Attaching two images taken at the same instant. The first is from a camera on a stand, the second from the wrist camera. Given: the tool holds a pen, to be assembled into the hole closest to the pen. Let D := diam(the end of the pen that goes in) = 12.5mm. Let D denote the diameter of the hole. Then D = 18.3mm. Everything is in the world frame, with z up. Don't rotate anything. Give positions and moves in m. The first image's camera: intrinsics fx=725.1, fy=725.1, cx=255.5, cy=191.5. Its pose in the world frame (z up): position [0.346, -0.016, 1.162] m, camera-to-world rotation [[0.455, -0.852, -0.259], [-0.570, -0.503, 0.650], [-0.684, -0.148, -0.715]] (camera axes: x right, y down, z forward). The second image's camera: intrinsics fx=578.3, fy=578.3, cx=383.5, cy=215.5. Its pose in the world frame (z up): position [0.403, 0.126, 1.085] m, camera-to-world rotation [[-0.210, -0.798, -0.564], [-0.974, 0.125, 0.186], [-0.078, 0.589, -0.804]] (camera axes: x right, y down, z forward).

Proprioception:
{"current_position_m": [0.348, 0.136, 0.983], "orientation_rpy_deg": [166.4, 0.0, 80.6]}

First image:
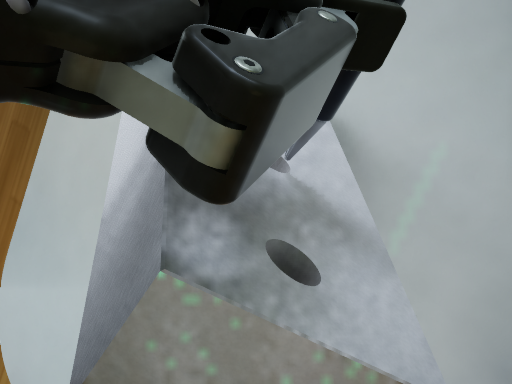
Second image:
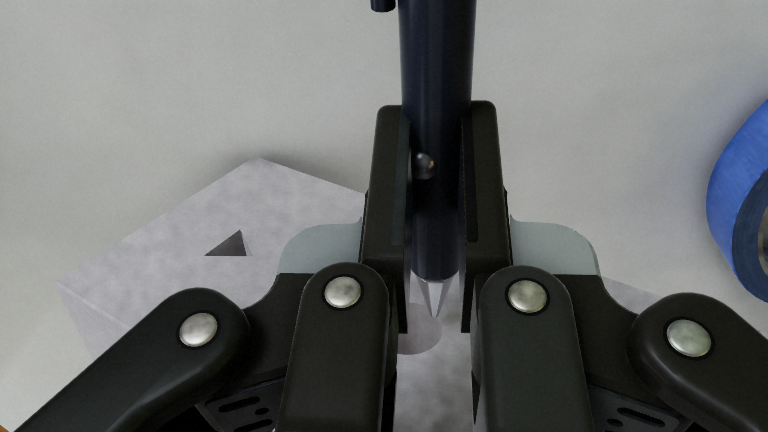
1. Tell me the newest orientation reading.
[166.4, 0.0, 80.6]
